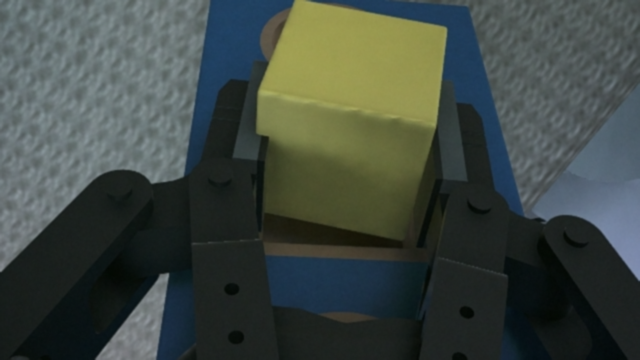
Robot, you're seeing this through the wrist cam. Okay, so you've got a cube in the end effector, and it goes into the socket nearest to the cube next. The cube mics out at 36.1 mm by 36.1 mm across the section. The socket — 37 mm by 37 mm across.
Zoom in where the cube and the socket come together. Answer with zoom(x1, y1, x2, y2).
zoom(180, 0, 540, 360)
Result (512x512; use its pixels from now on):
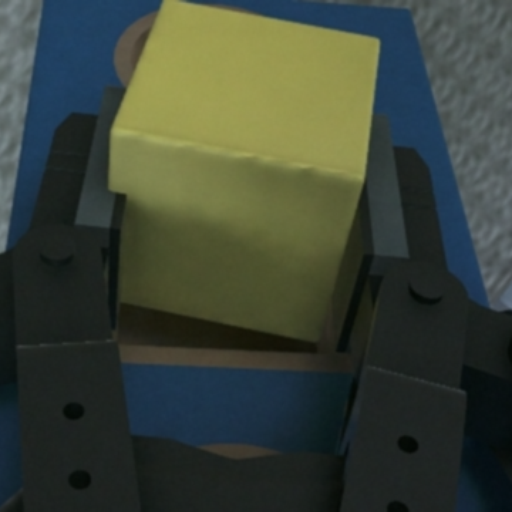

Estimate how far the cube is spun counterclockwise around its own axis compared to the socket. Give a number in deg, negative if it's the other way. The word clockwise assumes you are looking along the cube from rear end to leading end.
-12

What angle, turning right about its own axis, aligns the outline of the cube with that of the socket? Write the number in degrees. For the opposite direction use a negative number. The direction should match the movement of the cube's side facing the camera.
12

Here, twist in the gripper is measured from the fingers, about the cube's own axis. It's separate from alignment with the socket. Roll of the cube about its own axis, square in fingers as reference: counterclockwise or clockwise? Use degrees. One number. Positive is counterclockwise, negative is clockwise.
-8

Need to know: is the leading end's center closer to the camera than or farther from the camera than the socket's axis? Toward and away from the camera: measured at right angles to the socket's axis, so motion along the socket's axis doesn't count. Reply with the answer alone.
Farther
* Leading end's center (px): [228, 247]
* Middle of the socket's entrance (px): [225, 265]
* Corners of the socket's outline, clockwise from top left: [124, 186], [319, 198], [340, 354], [116, 344]
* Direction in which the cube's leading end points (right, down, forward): [-0.09, 0.69, 0.72]
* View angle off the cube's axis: 45°
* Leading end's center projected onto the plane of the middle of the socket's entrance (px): [226, 257]
